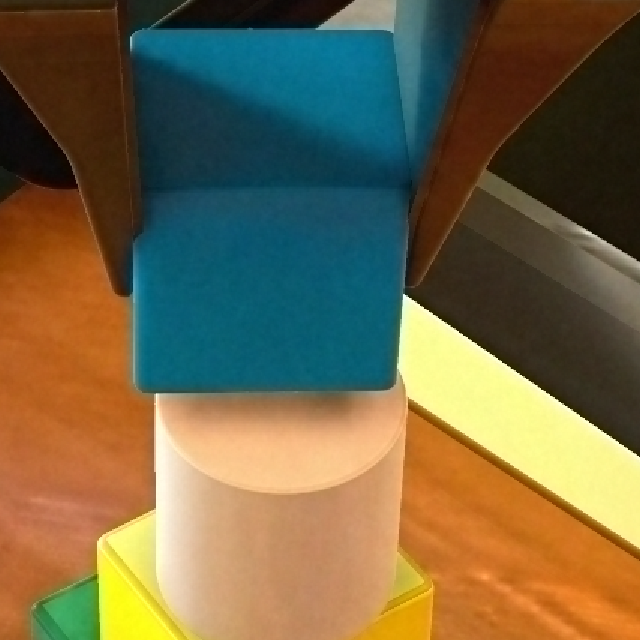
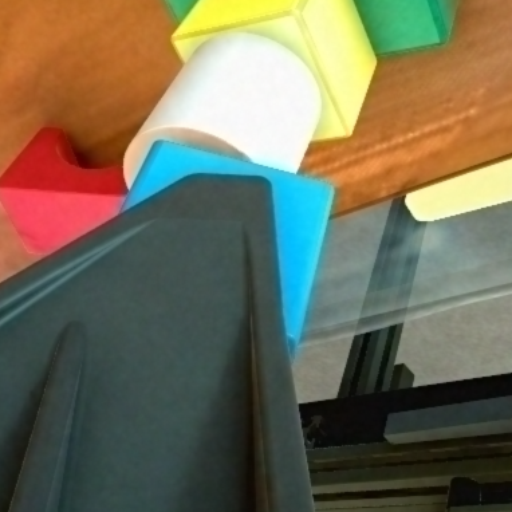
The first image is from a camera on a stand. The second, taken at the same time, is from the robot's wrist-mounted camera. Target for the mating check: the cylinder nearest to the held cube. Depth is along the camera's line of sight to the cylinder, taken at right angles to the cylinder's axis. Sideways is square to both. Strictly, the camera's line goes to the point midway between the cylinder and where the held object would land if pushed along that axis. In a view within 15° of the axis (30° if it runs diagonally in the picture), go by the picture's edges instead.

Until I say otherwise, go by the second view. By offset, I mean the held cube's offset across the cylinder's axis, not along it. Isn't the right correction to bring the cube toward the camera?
No

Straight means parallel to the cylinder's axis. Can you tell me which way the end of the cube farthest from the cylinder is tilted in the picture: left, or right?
Right

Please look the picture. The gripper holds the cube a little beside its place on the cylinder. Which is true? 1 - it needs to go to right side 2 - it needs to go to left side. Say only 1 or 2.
2

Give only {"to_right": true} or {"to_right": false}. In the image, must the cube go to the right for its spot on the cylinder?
{"to_right": false}

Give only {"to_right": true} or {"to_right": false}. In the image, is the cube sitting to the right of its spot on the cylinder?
{"to_right": true}
